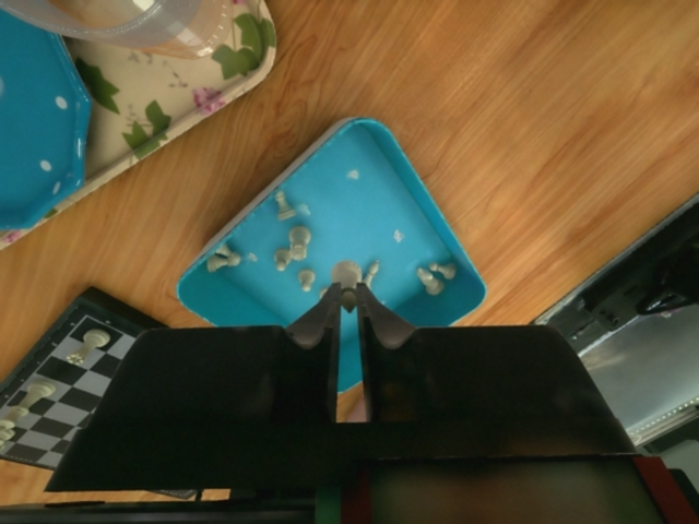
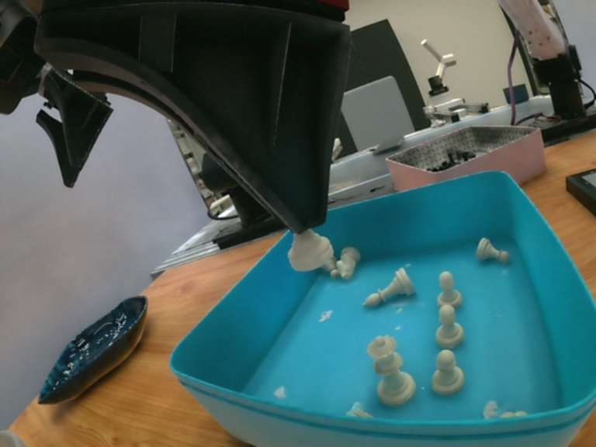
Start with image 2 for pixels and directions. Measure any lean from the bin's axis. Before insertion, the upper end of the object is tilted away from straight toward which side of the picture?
Right

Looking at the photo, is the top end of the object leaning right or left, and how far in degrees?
Right, 3°

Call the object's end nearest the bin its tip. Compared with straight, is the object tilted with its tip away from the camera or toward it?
It's tilted with its tip away from the camera.

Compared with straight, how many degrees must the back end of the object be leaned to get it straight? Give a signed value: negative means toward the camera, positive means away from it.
+3°

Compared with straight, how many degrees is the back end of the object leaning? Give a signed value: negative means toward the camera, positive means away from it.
-3°

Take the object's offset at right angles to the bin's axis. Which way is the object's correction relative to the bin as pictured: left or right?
Right

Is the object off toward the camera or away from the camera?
toward the camera

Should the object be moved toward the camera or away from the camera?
away from the camera
